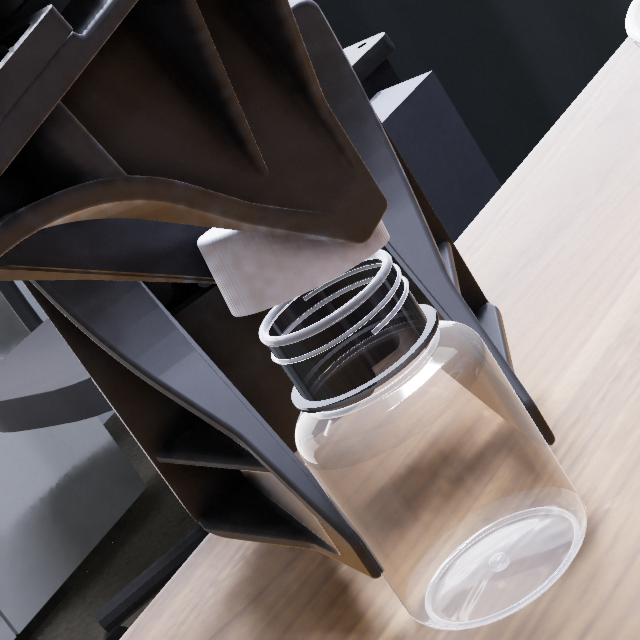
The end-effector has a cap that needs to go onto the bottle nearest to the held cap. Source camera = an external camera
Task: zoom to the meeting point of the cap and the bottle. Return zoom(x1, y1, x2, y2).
zoom(140, 170, 410, 440)
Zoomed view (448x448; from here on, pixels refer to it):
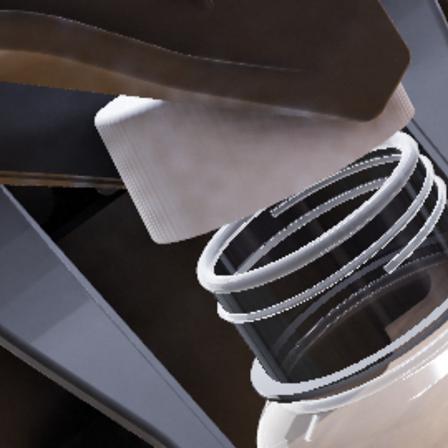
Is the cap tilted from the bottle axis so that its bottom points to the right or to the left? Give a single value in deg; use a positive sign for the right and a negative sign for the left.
-6
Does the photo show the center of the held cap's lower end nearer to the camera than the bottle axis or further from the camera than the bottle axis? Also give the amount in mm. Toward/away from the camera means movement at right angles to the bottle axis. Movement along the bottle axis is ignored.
Further, 0.7 mm
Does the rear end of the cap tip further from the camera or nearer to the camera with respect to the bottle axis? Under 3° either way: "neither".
Further
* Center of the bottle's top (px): (302, 203)
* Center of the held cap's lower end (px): (284, 179)
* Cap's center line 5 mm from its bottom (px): (267, 144)
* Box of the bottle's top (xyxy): [195, 128, 412, 281]
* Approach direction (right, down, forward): [0.52, 0.80, 0.30]
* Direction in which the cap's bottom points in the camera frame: [0.44, 0.88, 0.17]
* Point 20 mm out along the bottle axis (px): (218, 75)
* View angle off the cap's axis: 82°
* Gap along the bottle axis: 3.8 mm
